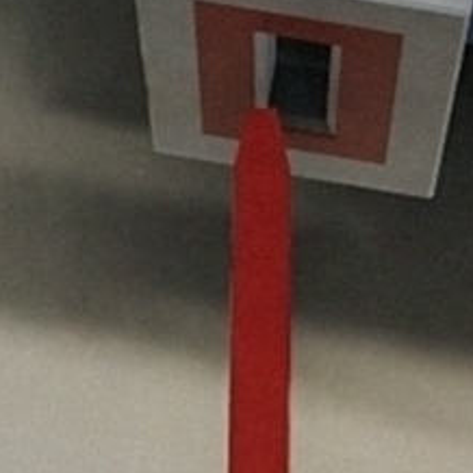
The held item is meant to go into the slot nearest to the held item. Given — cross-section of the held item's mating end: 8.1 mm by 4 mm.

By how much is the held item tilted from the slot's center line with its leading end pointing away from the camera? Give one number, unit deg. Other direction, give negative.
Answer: 11.8
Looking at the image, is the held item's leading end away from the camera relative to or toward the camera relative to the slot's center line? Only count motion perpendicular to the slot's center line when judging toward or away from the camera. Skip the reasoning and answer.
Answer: Away
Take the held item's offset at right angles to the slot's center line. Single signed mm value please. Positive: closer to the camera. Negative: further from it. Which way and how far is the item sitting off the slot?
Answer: -3.8
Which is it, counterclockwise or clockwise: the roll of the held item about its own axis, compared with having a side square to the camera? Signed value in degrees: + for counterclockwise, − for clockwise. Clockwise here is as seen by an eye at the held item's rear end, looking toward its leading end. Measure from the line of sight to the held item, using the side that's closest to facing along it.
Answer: 1.5
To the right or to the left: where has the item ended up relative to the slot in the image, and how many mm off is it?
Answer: To the left, 1.7 mm
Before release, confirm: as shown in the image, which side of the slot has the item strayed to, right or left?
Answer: Left
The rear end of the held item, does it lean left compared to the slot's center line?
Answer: No
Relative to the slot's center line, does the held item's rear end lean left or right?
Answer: Right
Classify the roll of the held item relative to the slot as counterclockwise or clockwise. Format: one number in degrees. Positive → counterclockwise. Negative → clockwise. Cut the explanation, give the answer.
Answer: 2.8
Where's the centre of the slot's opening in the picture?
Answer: (296, 85)
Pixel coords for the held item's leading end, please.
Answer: (263, 129)
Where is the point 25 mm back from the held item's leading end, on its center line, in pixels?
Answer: (261, 445)
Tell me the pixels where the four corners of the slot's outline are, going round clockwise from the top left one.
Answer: (261, 36), (335, 49), (327, 130), (260, 118)
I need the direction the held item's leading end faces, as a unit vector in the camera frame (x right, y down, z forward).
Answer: [0.00, -0.96, 0.30]
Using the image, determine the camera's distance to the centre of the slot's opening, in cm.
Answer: 15.4 cm
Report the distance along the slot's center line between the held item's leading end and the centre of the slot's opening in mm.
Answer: 2.0 mm
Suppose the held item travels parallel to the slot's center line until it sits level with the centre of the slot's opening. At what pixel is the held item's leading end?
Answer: (268, 103)
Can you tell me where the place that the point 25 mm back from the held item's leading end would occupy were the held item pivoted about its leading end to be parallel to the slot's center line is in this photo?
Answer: (200, 464)
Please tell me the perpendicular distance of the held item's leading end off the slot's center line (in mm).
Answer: 4.2 mm
